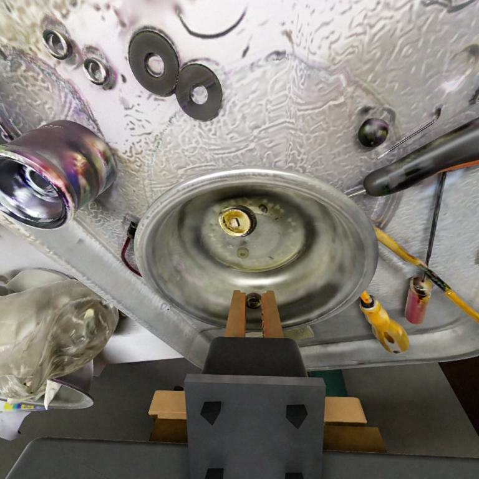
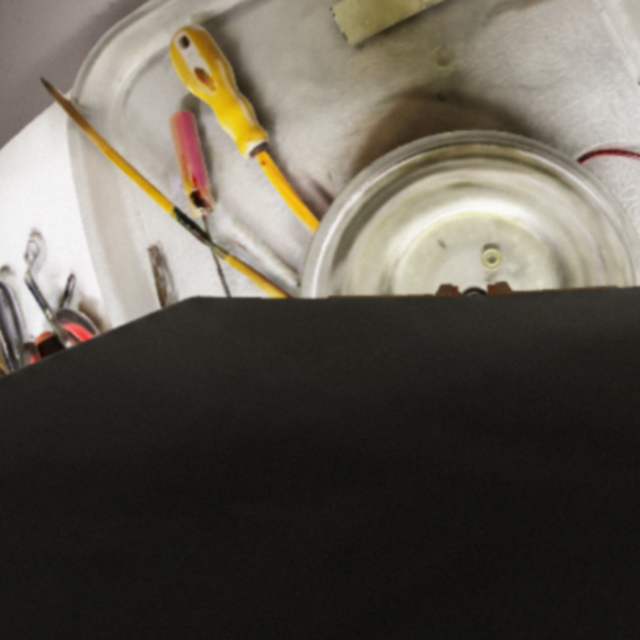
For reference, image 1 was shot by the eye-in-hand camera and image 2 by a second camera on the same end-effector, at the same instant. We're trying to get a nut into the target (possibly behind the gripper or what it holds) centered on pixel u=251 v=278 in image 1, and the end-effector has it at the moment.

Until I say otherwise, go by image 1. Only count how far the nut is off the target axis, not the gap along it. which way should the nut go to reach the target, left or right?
left

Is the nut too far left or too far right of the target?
right

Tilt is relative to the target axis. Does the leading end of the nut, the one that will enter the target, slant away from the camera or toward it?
away

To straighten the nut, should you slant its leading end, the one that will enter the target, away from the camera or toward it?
toward

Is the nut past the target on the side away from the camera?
Yes

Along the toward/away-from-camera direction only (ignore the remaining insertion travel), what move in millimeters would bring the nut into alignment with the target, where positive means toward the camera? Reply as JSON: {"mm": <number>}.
{"mm": 6.8}

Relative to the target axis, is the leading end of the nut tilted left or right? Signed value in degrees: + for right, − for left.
-0.8

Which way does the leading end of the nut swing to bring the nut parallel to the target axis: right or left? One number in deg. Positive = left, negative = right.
-0.8

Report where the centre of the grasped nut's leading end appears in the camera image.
(253, 298)

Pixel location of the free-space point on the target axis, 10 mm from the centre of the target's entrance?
(251, 292)

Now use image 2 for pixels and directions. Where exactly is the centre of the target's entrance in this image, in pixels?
(477, 313)

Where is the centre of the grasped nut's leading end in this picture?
(474, 299)

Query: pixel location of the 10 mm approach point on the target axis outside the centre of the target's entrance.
(478, 317)

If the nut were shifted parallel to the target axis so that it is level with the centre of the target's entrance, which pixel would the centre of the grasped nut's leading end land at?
(473, 295)

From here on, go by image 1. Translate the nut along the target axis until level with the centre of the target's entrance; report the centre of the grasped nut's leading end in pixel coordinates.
(253, 285)
